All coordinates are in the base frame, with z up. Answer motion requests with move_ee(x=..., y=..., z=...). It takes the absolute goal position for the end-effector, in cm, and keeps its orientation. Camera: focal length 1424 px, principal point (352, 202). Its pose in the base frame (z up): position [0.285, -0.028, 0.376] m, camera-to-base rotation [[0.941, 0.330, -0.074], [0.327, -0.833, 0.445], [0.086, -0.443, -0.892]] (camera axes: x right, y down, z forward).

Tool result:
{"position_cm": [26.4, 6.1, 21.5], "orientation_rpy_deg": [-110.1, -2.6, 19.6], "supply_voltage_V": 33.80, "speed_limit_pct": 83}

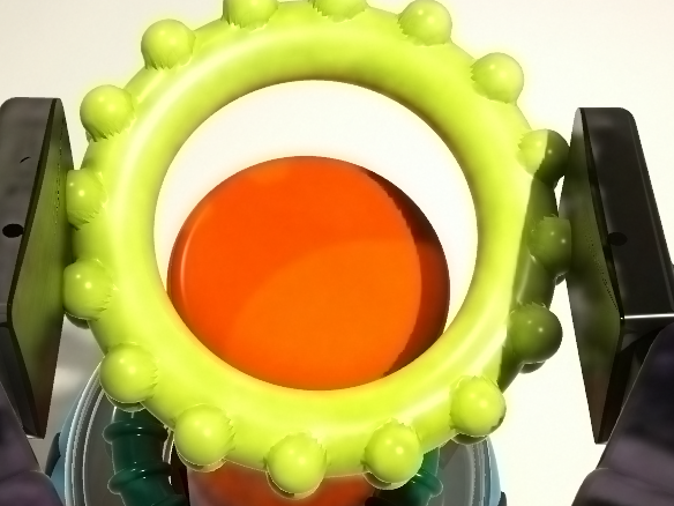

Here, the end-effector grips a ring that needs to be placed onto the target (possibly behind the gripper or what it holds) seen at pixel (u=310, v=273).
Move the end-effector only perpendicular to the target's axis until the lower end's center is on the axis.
move_ee(x=26.4, y=6.1, z=21.5)
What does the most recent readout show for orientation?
[-110.1, -2.6, 19.6]
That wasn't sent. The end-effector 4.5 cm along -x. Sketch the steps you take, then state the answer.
Now at [26.4, 6.1, 21.5]
Move by [-4.5, 0.0, 0.0]
x: 26.4 - 4.5 = 21.9
y: 6.1 + 0.0 = 6.1
z: 21.5 + 0.0 = 21.5
Answer: move_ee(x=21.9, y=6.1, z=21.5)
